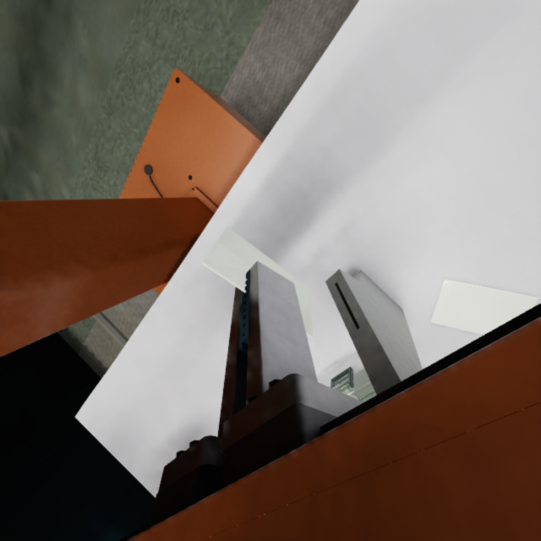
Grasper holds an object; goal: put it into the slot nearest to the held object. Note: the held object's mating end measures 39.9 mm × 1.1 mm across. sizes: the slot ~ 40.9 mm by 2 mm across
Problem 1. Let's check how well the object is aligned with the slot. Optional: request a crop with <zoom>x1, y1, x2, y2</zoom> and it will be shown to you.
<zoom>140, 190, 430, 480</zoom>
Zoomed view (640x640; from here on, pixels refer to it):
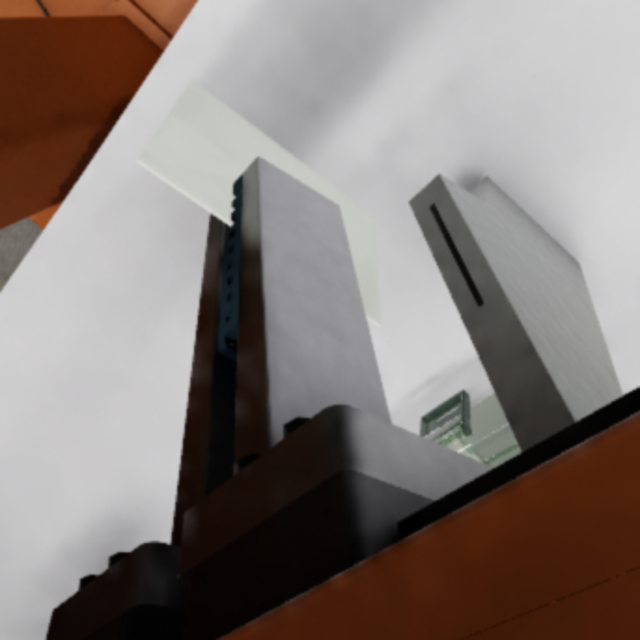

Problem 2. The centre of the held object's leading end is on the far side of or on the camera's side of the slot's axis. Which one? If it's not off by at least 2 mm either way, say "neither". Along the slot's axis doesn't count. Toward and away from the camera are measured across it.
camera's side

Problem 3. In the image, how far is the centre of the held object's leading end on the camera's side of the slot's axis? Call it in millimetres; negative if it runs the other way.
13.0

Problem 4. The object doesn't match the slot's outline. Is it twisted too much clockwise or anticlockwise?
clockwise

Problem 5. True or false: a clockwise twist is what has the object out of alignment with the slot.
True

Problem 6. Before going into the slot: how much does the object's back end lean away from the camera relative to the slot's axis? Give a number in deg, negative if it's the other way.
13

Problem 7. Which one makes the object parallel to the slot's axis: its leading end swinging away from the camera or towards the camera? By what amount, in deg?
away, 13°

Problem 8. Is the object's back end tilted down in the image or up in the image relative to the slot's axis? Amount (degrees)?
up, 8°
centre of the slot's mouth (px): (454, 250)
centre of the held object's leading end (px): (378, 267)
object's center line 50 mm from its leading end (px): (213, 147)
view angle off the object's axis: 64°
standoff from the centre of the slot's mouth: 32.9 mm
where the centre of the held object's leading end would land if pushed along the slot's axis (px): (463, 309)
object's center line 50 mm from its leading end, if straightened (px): (206, 182)
